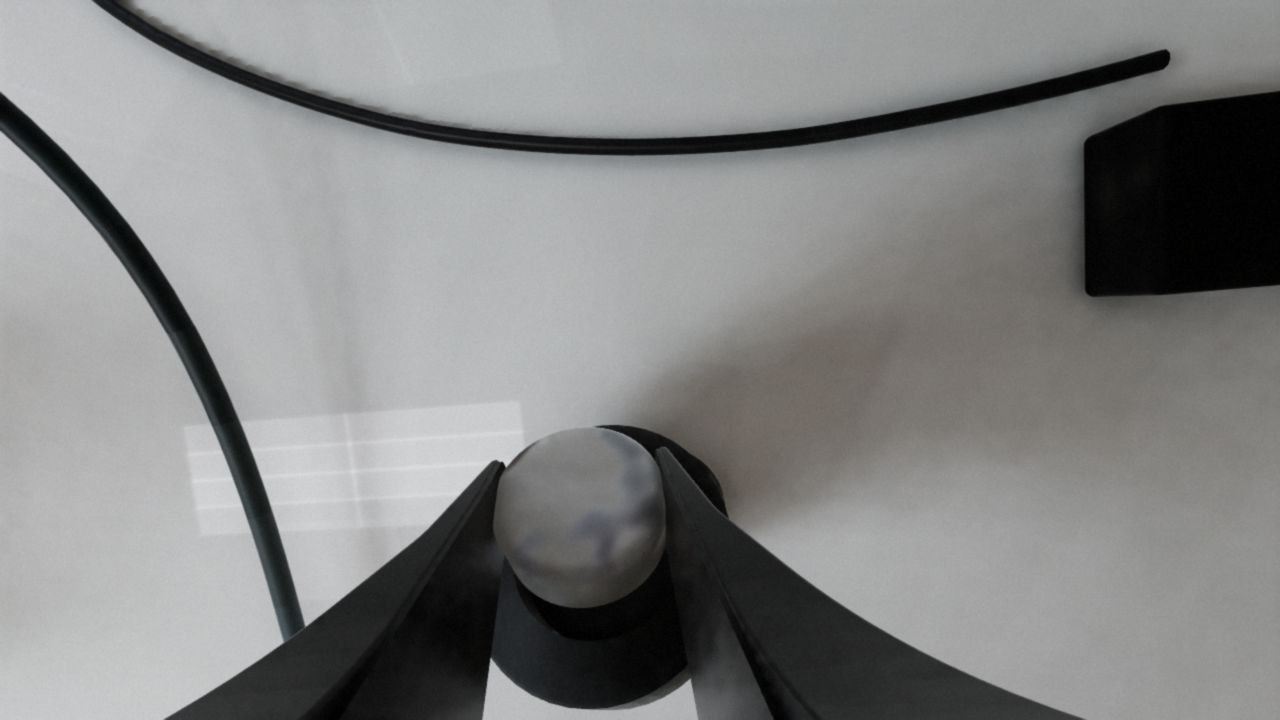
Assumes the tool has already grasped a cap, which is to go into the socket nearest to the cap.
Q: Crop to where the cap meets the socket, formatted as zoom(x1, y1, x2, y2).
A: zoom(490, 410, 800, 720)
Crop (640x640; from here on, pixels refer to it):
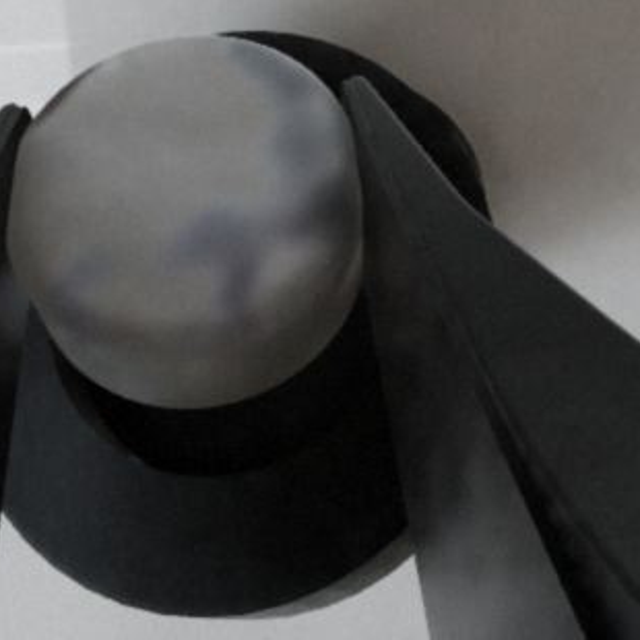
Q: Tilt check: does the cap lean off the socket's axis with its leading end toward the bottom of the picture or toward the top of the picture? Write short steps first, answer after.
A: Leading end at (202, 241)
10 mm back along its center line: (192, 199)
If it were straight, that would be at (180, 215)
The difference has a component of 16.9 px toward the top of the picture
At about 8.31 px/mm, that's 16.9 / 8.31 = 2.0 mm
Its rear end leans asin(2.0 / 10) = 12° that way, so its leading end points toward the bottom of the picture
Answer: Down
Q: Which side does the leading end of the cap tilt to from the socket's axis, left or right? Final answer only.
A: Left
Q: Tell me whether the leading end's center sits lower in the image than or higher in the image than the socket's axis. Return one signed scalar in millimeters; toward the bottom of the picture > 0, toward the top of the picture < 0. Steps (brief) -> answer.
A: Leading end at (202, 241), socket at (218, 277)
Gap along the axis ≈ 8.8 mm
Pushed straight in, it lands at (219, 261)
Its miss has a component of 16.3 px toward the top of the picture
Scale that way ≈ 7.72 px/mm
Offset = 16.3 / 7.72 = 2.1 mm
Answer: -2.1
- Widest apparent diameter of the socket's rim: 374 px
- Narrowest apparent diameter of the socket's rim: 337 px
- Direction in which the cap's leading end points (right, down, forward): [0.05, 0.73, 0.68]
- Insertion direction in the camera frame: [0.17, 0.57, 0.80]
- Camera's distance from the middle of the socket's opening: 14.5 cm
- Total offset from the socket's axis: 2.1 mm
